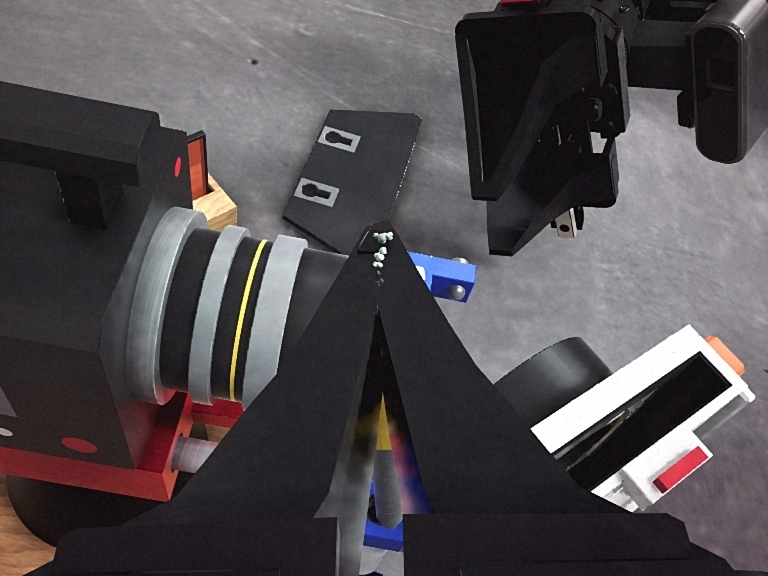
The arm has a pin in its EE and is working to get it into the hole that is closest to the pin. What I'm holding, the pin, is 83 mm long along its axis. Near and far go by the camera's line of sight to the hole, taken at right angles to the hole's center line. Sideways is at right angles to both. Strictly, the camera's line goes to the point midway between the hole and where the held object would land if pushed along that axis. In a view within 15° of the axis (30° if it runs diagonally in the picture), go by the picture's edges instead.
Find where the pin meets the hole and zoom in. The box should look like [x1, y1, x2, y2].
[310, 426, 460, 576]
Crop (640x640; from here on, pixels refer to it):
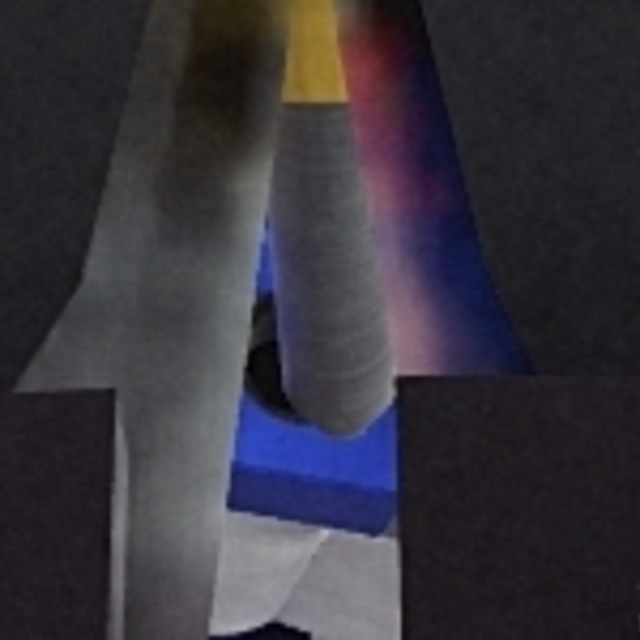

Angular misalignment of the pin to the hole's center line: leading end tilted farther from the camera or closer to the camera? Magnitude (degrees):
1.0 degrees closer

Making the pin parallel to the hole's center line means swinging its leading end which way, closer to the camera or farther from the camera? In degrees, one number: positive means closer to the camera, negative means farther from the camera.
-1.0

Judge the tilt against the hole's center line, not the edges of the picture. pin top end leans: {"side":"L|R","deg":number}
{"side":"L","deg":11.6}

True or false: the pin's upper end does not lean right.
true

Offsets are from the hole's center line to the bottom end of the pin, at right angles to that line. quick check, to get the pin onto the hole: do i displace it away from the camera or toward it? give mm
away from the camera, 6.5 mm

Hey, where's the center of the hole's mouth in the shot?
(303, 353)

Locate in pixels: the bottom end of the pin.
(342, 409)

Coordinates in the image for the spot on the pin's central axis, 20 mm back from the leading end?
(333, 260)

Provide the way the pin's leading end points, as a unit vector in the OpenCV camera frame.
[0.03, 0.65, 0.76]
